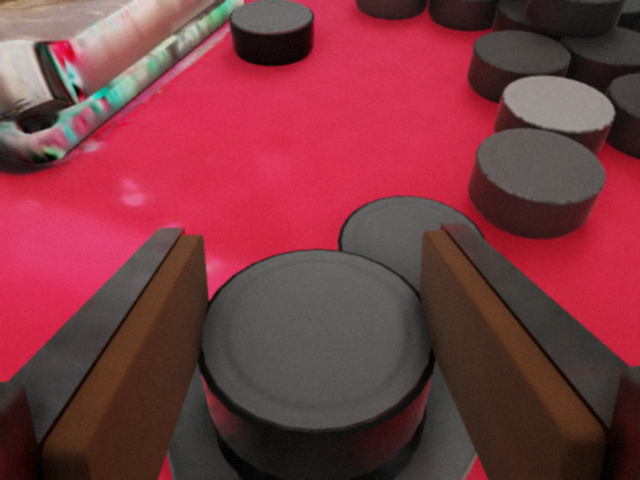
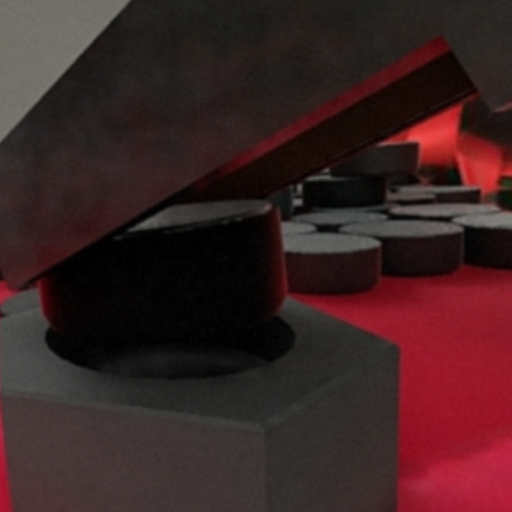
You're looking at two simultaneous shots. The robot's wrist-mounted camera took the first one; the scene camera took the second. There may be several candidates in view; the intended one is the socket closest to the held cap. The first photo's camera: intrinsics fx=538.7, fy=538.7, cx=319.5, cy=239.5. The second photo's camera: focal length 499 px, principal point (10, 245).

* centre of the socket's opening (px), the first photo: (318, 393)
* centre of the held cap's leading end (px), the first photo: (317, 382)
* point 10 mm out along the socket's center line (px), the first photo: (318, 359)
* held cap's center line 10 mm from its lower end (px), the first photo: (316, 342)
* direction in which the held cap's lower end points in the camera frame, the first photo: [0.00, 0.76, 0.65]
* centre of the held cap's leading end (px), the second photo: (158, 308)
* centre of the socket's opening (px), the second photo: (161, 328)
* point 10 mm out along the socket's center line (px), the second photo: (157, 264)
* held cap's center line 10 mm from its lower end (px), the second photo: (149, 243)
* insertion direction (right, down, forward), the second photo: [0.10, 0.98, 0.16]
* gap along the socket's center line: 3 mm
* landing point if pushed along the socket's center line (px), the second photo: (159, 328)
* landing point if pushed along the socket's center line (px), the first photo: (317, 392)
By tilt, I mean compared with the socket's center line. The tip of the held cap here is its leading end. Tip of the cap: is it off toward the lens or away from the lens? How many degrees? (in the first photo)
Toward the lens, 4°
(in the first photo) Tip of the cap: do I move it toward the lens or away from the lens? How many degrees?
Away from the lens, 4°
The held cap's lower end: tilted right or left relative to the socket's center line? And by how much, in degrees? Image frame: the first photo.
0 degrees
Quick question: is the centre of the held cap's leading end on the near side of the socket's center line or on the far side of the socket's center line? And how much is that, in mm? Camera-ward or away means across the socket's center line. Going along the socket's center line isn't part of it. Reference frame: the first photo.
0 mm
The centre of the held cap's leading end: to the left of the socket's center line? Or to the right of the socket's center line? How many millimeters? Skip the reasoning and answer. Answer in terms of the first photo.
0 mm
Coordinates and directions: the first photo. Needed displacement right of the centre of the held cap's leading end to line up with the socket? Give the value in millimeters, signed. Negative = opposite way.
0
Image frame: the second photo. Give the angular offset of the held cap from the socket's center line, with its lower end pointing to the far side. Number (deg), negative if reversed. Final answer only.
-2
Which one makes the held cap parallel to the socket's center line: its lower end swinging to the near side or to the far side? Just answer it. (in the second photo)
far side
